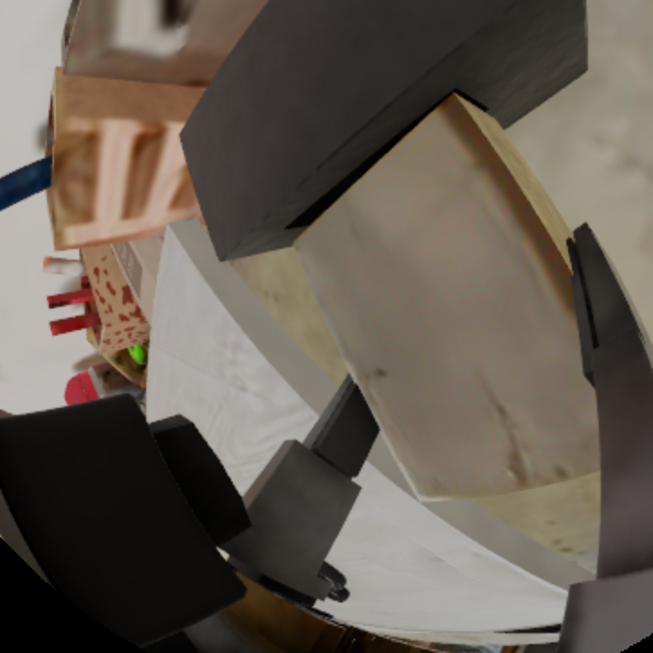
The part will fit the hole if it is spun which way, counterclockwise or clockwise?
clockwise
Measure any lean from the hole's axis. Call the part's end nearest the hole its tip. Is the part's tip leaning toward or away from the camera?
It's leaning away from the camera.
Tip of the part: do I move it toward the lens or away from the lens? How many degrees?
Toward the lens, 8°
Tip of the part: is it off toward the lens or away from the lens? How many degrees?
Away from the lens, 8°
